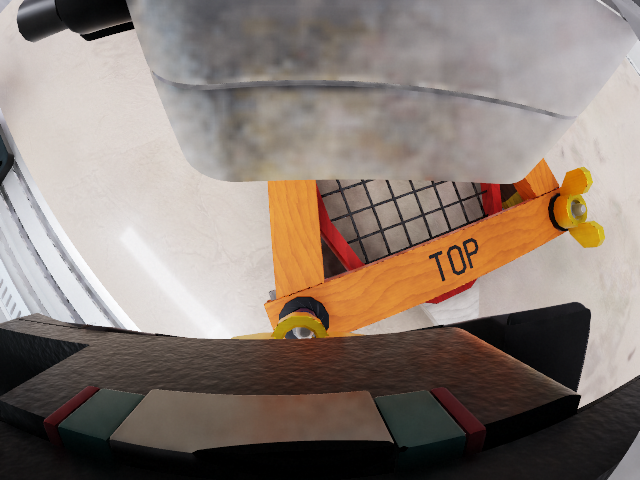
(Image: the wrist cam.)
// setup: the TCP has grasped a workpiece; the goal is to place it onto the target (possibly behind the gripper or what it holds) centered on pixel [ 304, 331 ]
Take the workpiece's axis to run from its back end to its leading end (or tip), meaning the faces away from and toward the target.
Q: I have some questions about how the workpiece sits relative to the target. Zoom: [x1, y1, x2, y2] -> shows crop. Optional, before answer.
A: [250, 300, 350, 400]
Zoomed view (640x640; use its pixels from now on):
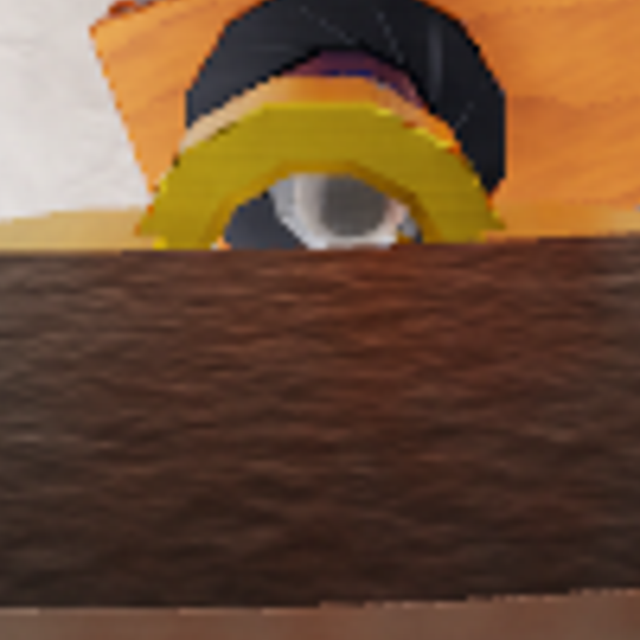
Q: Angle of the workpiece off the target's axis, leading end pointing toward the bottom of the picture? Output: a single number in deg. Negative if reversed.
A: 4
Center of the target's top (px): x=351, y=204
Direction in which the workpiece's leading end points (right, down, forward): [-0.07, 0.13, 0.99]
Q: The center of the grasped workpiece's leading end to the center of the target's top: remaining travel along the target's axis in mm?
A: Unclear when looking along the axis: about 4 to 19 mm. A side view would settle it.
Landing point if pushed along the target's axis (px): x=320, y=210
